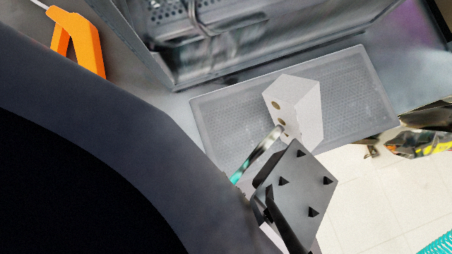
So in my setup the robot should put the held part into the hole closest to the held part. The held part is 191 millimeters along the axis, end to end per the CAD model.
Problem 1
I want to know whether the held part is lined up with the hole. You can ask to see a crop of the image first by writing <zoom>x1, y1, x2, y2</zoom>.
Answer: <zoom>230, 70, 330, 170</zoom>
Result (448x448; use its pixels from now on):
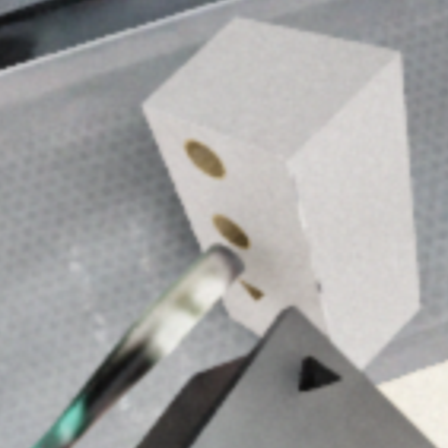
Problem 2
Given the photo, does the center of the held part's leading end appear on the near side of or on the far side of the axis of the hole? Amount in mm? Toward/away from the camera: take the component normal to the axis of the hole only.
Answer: Unclear from this view: somewhere between 12.0 mm to the near side and 2.0 mm to the near side. A closer look or another angle would help.
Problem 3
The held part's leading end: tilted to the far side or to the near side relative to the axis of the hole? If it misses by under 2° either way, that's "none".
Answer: far side
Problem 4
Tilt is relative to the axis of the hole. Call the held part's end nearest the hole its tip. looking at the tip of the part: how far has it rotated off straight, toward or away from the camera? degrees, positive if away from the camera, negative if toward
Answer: +8°
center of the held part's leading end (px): (227,258)
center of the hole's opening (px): (230,231)
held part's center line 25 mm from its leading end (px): (165,320)
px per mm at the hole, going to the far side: 1.4
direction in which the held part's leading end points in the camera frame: [0.72, -0.64, 0.24]
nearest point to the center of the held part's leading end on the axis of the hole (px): (211,250)
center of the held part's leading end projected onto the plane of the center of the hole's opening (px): (246,239)
